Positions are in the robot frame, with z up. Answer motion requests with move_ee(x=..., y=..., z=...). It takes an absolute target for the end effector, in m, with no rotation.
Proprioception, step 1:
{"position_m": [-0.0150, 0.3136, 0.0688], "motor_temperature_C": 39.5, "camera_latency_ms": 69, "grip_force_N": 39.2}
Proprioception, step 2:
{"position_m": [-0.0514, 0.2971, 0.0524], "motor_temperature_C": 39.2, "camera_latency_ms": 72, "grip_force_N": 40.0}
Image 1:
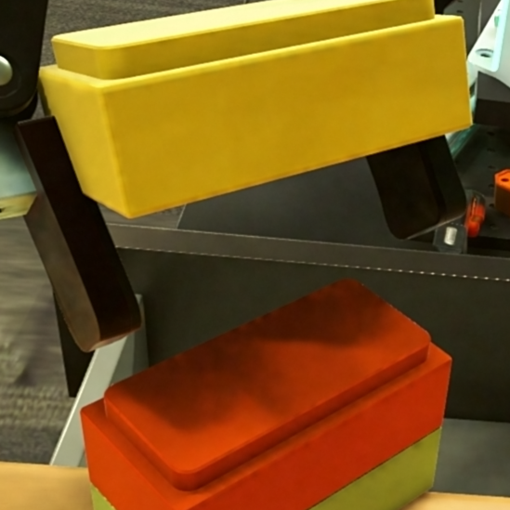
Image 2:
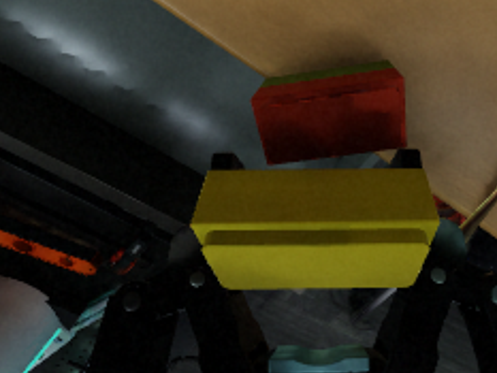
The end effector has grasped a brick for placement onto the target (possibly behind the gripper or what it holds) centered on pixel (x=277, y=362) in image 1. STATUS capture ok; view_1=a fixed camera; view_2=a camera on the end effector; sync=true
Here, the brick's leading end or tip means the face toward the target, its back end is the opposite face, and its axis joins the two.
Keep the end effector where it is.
move_ee(x=-0.0514, y=0.2971, z=0.0524)
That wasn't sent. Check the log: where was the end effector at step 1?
[-0.0150, 0.3136, 0.0688]
